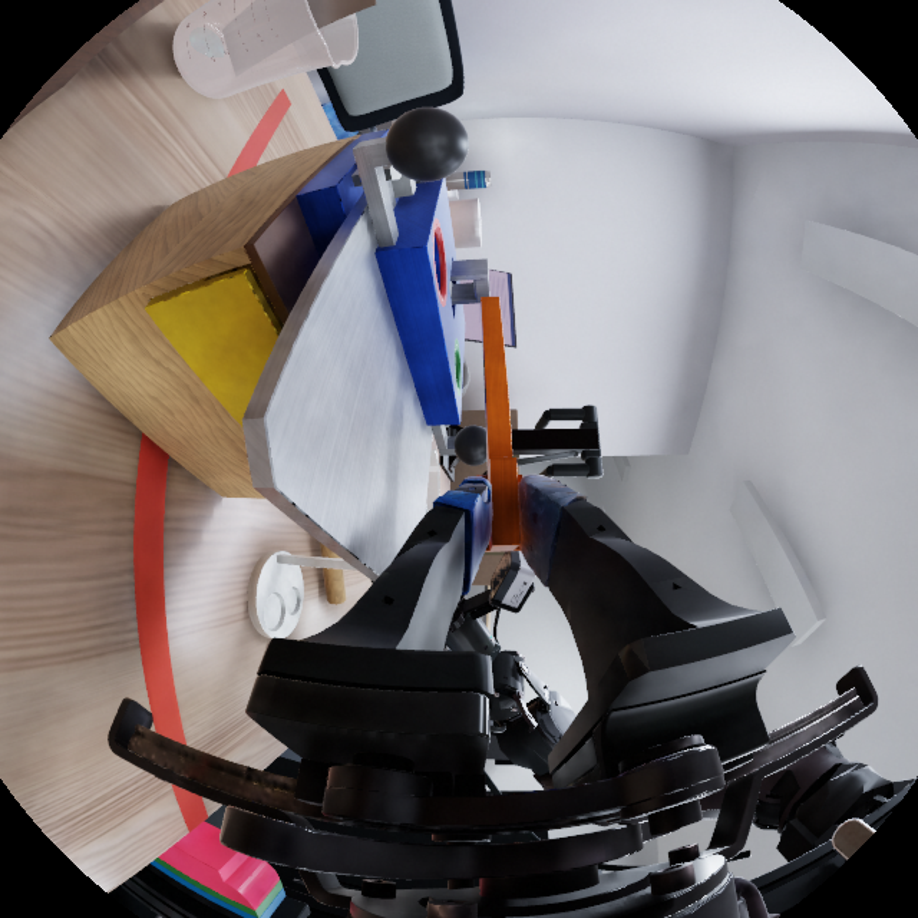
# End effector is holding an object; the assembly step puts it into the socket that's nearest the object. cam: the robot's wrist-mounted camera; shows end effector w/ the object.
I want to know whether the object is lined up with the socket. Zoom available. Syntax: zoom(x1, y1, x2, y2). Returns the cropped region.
zoom(370, 240, 520, 390)
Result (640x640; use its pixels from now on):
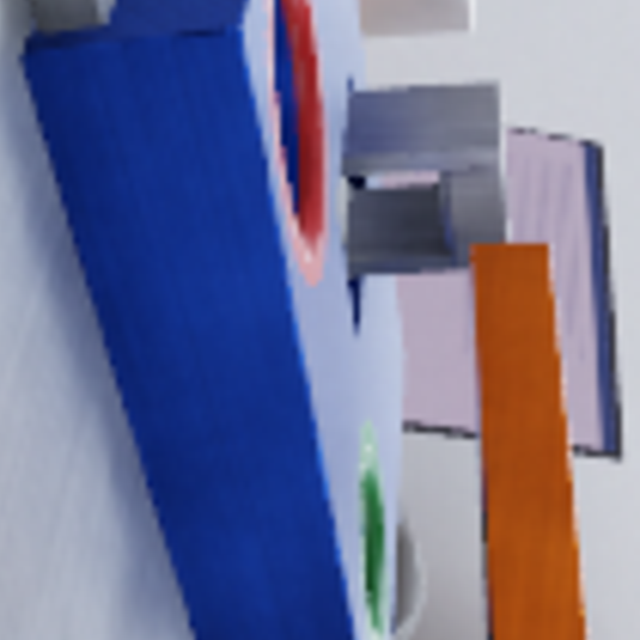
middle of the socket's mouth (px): [389, 215]
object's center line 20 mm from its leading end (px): [519, 410]
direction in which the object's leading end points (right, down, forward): [-0.01, -0.95, 0.31]
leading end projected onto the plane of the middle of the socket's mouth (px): [508, 222]
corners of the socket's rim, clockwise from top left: [329, 181], [440, 174], [447, 249], [341, 255]
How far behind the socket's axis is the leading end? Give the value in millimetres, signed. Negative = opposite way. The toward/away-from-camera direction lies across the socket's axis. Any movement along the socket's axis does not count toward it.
+0.5
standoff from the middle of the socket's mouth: 6.2 mm
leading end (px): [508, 256]
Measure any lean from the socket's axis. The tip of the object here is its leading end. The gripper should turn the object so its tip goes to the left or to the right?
So the tip goes to the right.
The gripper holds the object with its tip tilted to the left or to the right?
The tip is tilted to the left.
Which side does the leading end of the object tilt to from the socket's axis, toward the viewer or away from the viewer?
toward
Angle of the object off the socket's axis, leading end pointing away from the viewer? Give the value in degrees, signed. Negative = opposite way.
-12
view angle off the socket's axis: 35°
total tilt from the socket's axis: 12°
